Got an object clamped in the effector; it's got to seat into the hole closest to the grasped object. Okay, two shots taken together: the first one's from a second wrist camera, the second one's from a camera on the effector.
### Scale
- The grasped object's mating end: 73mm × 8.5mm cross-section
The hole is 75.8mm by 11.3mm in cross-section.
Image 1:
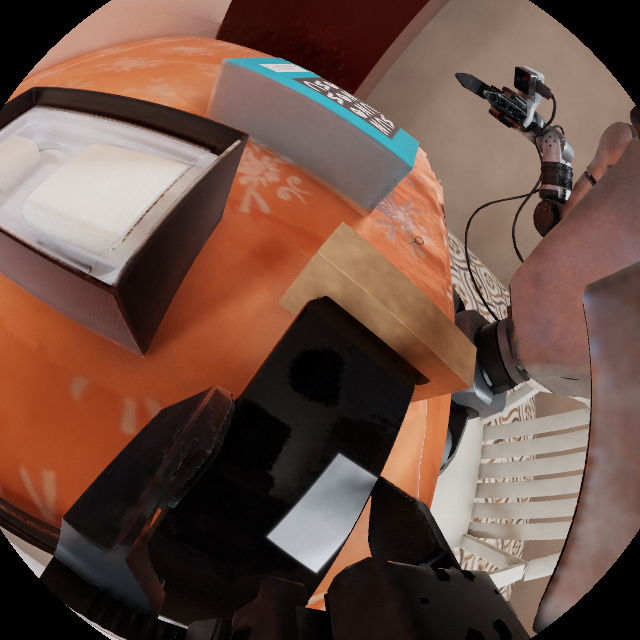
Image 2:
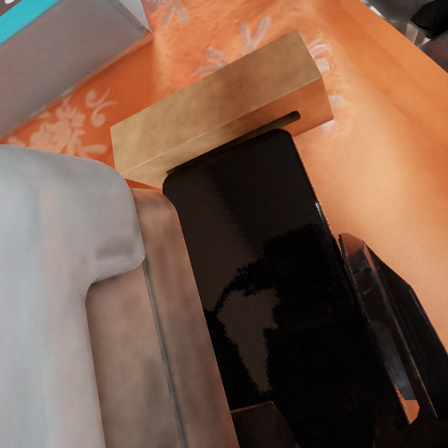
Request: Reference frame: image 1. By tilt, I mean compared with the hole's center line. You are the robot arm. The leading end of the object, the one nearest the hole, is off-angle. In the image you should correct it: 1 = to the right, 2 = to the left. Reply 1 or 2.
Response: 2
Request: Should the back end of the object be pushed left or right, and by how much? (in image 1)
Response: Right, 2°
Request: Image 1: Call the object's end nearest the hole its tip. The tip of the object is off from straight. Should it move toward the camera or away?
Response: away
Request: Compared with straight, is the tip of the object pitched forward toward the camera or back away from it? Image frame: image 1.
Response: The tip is pitched forward toward the camera.
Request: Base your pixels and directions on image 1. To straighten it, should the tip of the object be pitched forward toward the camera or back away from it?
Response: The tip should be pitched back away from the camera.
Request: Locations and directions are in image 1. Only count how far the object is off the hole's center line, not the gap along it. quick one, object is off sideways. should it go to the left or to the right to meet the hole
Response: to the right
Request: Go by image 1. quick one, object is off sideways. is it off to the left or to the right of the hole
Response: to the left
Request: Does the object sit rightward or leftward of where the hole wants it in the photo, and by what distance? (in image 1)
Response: Leftward, 5.3 mm
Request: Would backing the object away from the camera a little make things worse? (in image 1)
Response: No
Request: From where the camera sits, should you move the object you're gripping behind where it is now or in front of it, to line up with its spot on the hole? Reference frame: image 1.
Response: Behind
